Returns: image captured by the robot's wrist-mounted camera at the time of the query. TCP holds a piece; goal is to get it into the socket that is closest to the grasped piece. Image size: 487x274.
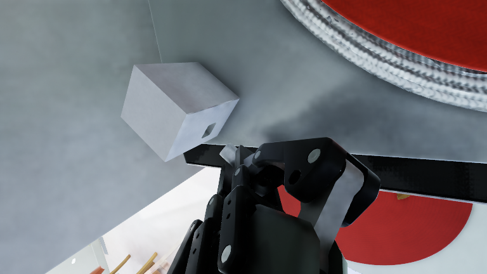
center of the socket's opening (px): (209, 130)
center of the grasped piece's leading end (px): (224, 147)
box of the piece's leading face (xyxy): [218, 141, 231, 154]
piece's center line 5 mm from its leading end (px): (229, 152)
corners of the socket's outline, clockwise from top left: (208, 125), (217, 121), (209, 134), (200, 139)
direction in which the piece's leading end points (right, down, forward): [-0.73, -0.67, 0.17]
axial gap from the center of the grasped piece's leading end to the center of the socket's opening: 19.2 mm
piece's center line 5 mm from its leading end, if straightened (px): (229, 152)
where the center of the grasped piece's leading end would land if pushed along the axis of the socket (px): (208, 132)
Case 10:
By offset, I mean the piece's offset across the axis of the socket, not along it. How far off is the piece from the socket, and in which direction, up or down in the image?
1.7 mm down
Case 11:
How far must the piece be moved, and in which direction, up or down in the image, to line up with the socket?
1.7 mm up
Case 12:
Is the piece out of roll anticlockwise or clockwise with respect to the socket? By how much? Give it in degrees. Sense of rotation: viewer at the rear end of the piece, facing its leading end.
Hard to tell from this view: probably between 37 degrees clockwise and 5 degrees clockwise. A closer look or another angle would help.
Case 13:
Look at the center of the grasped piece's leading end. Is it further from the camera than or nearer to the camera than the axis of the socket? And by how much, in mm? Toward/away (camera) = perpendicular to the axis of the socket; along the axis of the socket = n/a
Unclear from this view: probably between 5.0 mm nearer and 7.0 mm further. A closer look or another angle would help.
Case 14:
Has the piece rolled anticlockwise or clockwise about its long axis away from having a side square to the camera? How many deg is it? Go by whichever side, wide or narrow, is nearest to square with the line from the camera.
Can't tell exactly from this view: probably between 9 degrees anticlockwise and 41 degrees anticlockwise. I'd look again from closer, or from another side.
